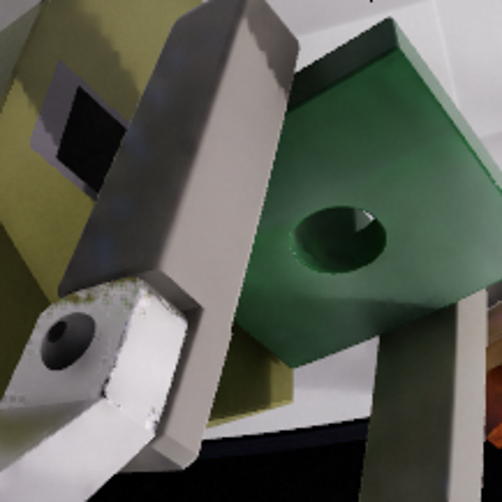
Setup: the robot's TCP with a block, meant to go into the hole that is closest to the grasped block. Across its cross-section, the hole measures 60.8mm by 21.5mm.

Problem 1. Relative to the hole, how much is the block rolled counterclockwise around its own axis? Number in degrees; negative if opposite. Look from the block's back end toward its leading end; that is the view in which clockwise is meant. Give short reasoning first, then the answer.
Across its leading end, its midline runs from [117, 172] to [292, 335]
Matched to the hole, that would run from [115, 181] to [292, 327]
So it's rolled about 5° clockwise
So: -5
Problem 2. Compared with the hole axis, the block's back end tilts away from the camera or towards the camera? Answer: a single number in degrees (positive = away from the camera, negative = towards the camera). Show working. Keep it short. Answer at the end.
If it were straight, the block would be seen about 59° from end-on
It's seen about 60° from end-on
Its back end leans 60 - 59 = 1° away from the camera, so its leading end points towards the camera
So: 1
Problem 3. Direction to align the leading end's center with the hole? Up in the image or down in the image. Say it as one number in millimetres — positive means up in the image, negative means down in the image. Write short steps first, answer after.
Leading end at [212, 263], hole at [171, 209]
Gap along the axis ≈ 1.9 mm
Pushed straight in, it lands at [205, 266]
Its miss has a component of 66.6 px down in the image
Scale that way ≈ 4.75 px/mm
Offset = 66.6 / 4.75 = 14.0 mm
So: 14.0
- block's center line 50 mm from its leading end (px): [427, 156]
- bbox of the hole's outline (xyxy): [55, 84, 259, 318]
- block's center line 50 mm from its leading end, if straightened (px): [426, 158]
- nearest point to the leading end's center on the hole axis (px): [178, 205]
